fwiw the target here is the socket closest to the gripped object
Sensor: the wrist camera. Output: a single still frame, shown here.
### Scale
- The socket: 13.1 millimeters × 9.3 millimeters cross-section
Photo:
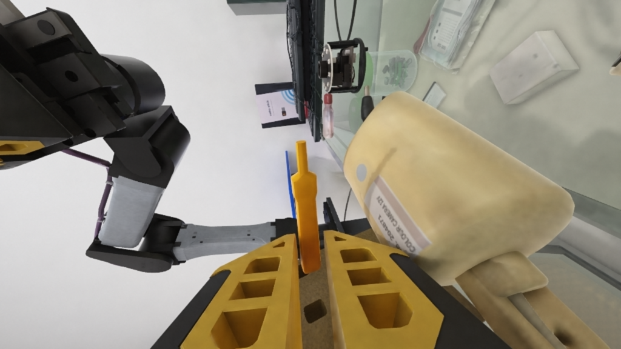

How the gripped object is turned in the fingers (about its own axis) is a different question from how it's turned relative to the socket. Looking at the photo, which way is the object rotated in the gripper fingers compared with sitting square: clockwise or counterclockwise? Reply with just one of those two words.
counterclockwise
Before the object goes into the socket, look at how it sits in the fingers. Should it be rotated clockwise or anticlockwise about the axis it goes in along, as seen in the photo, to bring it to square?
It should be rotated clockwise.
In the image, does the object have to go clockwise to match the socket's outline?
No.
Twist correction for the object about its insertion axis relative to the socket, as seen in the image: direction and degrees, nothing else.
counterclockwise 7°
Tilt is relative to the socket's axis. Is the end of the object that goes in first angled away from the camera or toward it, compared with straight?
toward
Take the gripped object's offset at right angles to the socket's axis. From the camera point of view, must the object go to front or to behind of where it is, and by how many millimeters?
To front, 6.4 mm
